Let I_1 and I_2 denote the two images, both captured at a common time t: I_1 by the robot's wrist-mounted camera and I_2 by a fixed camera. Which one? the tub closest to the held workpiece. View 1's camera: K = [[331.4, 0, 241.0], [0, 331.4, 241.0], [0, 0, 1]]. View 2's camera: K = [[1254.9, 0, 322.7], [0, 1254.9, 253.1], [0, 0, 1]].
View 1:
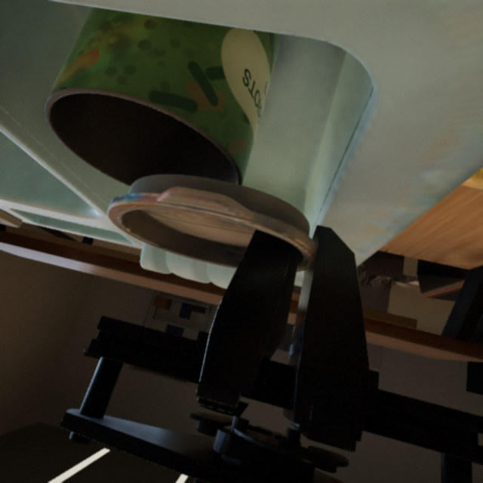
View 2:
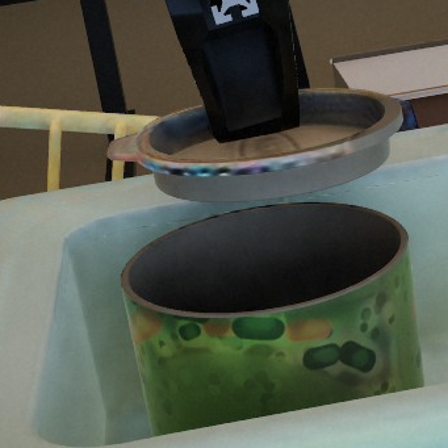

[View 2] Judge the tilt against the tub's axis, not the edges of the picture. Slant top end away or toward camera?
toward
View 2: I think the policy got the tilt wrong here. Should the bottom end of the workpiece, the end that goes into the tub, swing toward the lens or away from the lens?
away
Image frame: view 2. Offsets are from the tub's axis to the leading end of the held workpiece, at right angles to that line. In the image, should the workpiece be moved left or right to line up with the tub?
Left
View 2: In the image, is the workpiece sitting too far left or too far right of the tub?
Right
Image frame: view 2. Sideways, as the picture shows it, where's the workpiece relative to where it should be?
Too far right
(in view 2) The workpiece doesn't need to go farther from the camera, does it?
No, it doesn't.
